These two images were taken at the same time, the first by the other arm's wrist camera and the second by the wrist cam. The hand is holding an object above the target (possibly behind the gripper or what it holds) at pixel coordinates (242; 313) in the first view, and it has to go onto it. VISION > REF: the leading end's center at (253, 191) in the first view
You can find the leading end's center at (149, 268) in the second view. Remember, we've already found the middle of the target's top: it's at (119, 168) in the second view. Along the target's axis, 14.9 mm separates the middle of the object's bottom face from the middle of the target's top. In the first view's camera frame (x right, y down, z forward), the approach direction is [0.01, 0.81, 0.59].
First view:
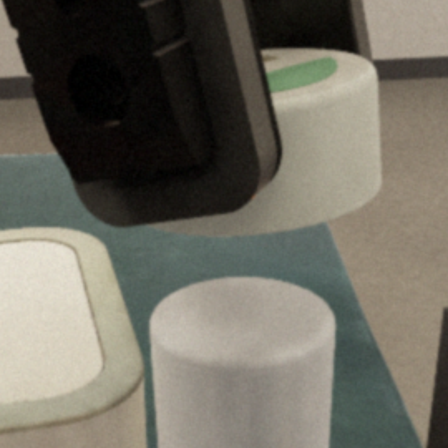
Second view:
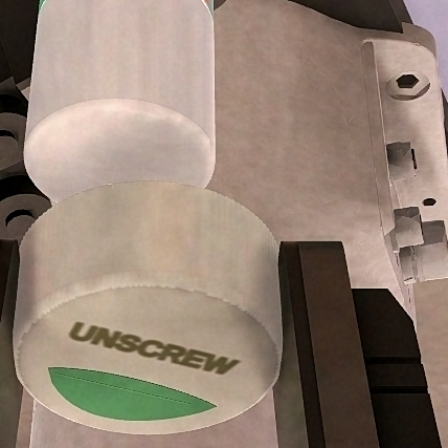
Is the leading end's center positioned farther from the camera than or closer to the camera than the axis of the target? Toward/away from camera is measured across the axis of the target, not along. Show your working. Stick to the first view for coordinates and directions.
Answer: The first view: leading end at (253, 191), target at (242, 313)
The second view: leading end at (149, 268), target at (119, 168)
Let g be the gap along the axis, d the offset away from the first view's camera, and s the offset to the right in the first view
s ≈ 1.6 mm
In the first view it looks 15.0 mm out along the axis: 0.89 g + 0.46 d = 15.0
In the second view it looks 4.3 mm across the axis (right is positive): 0.91 d + 0.41 s = 4.3
Solving: g = 14.8 mm, d = 4.0 mm
=> Farther
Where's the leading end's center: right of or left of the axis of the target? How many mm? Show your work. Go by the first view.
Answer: Leading end at (253, 191), target at (242, 313)
Gap along the axis ≈ 14.9 mm
Pushed straight on, it lands at (254, 299)
Its miss has a component of 12.3 px right
Scale that way ≈ 7.52 px/mm
Offset = 12.3 / 7.52 = 1.6 mm
=> 1.6 mm right
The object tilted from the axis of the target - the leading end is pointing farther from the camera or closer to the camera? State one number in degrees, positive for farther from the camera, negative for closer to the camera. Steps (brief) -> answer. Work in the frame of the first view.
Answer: If it were straight, the object would be seen about 70° from end-on
It's seen about 73° from end-on
Its tail end leans 73 - 70 = 3° farther from the camera, so its leading end points closer to the camera
=> -3
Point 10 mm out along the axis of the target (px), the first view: (241, 241)
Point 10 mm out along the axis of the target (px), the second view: (115, 233)
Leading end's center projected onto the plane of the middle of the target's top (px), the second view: (152, 169)
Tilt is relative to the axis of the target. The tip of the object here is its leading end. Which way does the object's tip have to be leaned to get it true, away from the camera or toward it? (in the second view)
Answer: Toward
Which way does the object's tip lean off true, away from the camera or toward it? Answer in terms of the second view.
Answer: Away
